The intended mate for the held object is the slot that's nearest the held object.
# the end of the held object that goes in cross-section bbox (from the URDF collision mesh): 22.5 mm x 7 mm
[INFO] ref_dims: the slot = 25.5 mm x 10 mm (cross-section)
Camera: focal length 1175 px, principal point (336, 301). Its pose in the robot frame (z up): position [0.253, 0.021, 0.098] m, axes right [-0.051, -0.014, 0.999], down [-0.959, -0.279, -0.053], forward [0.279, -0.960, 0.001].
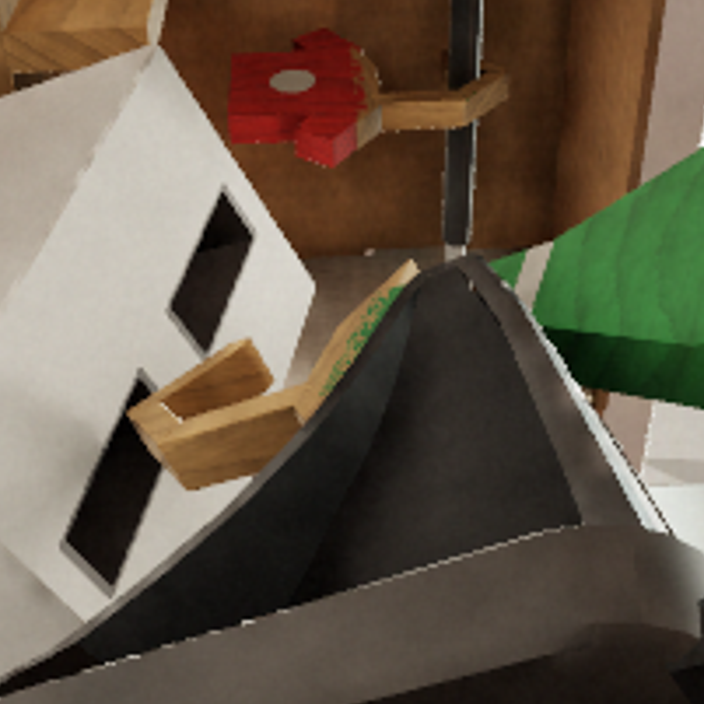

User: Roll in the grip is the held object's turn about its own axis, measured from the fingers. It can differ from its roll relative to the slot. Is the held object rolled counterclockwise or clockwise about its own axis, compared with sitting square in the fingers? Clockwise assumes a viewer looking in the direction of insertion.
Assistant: Clockwise
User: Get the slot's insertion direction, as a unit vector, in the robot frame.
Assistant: [0.00, -0.48, -0.88]
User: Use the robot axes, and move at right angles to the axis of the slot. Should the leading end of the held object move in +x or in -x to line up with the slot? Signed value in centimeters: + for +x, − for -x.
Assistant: -0.50
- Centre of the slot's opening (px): (126, 478)
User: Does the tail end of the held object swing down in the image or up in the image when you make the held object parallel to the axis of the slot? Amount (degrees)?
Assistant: Down, 6°
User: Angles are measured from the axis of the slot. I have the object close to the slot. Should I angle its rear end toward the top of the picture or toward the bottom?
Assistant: Bottom
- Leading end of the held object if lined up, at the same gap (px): (146, 475)
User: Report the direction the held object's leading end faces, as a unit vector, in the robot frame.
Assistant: [-0.10, -0.52, -0.85]
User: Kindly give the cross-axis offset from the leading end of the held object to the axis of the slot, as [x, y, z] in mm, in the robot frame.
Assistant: [-5.0, -0.9, 0.5]
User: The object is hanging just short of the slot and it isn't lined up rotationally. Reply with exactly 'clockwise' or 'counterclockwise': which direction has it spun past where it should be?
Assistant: clockwise
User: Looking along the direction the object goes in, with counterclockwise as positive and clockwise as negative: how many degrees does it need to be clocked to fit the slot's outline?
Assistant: 15°
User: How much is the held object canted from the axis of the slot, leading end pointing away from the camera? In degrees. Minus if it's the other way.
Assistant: 1
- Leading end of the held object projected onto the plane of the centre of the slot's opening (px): (121, 437)
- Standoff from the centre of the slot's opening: 0.31 cm
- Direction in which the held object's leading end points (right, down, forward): [-0.84, 0.29, 0.47]
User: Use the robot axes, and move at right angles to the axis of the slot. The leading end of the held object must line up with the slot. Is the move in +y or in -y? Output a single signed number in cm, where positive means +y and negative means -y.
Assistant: -0.09
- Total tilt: 6°
